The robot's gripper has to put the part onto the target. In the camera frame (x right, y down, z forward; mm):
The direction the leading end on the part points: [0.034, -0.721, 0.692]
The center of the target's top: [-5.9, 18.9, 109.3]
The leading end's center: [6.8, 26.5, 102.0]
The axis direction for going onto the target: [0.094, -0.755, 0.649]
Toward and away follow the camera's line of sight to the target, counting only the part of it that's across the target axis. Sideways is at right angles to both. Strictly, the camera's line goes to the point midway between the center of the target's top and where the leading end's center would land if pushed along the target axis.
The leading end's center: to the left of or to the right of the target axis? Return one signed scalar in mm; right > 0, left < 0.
13.6
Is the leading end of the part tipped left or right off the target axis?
left
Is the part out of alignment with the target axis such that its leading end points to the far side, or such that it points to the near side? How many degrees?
far side, 3.3°
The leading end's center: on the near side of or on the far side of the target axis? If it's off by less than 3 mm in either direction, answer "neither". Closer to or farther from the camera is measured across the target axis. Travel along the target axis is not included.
neither
